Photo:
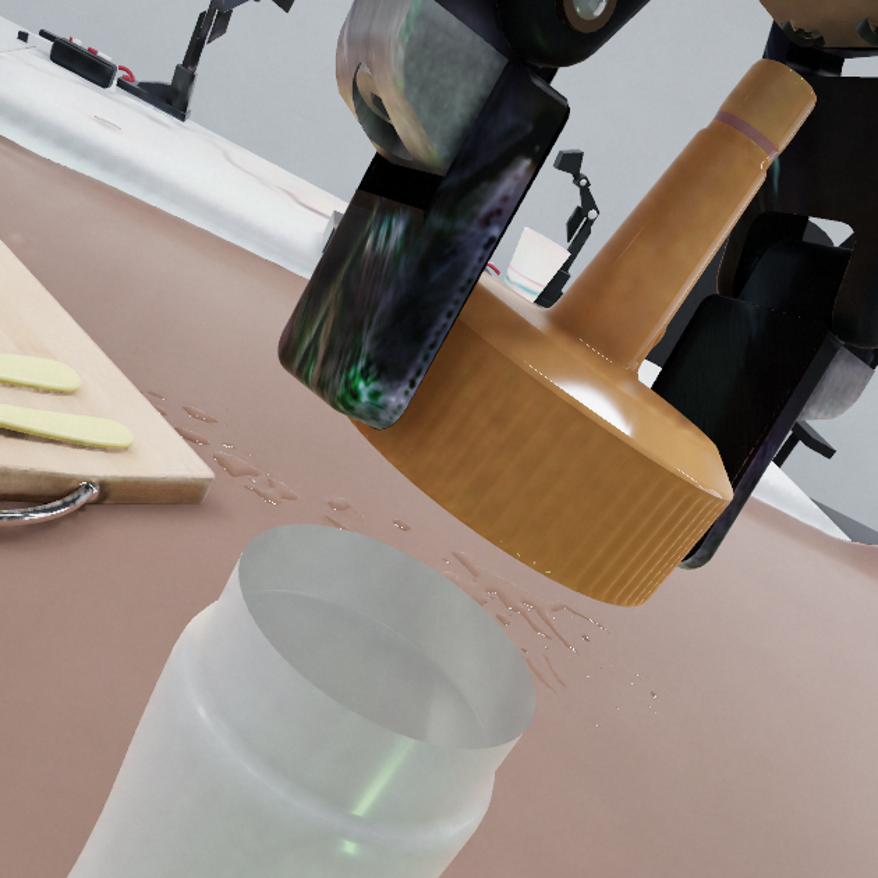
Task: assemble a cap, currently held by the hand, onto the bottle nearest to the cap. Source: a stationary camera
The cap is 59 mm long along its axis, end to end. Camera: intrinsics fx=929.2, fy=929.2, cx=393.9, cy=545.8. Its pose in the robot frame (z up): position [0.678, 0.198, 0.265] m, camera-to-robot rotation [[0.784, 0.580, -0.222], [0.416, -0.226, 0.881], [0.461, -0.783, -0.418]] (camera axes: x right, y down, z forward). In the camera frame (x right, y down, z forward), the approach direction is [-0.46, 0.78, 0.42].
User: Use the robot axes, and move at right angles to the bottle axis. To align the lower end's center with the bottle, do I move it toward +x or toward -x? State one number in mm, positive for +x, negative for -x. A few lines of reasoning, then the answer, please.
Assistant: Move to the right ≈ -0.8 mm, along [0.98, 0.19, 0.00]
Move away from the viewer ≈ -6.1 mm, along [-0.19, 0.98, 0.00]
x: -0.8 × 0.98 + -6.1 × -0.19 = 0.4 mm
Final answer: +0.4
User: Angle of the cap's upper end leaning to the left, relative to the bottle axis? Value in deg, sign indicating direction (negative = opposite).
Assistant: -5
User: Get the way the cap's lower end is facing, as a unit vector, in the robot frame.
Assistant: [-0.07, -0.11, -0.99]
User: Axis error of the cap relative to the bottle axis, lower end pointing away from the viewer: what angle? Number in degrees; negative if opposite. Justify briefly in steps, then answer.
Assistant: If it were straight, the cap would be seen about 72° from end-on
It's seen about 77° from end-on
Its upper end leans 77 - 72 = 5° away from the viewer, so its lower end points toward the viewer
Final answer: -5
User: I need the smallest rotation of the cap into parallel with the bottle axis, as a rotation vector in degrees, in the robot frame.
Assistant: [6, -4, 0]
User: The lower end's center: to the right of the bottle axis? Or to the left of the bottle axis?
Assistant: right
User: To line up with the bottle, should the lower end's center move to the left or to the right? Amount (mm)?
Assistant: 0.8 mm left
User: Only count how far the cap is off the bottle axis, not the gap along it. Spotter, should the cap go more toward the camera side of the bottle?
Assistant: Yes
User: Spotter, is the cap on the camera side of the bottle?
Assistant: No
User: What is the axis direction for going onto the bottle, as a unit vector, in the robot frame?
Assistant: [0.00, 0.00, -1.00]
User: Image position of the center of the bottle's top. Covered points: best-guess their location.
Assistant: (351, 692)
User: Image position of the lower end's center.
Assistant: (490, 478)
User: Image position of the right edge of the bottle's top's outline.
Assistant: (495, 783)
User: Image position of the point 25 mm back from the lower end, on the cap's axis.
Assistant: (604, 325)
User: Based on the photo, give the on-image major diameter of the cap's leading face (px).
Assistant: 394
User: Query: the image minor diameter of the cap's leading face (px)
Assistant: 89
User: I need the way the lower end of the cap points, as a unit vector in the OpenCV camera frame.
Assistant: [-0.55, 0.76, 0.33]
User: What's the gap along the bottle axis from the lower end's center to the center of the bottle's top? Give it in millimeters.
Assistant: 37.7 mm
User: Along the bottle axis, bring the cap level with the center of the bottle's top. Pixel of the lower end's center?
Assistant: (367, 676)
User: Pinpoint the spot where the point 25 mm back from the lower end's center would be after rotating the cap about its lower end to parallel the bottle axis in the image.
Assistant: (590, 317)
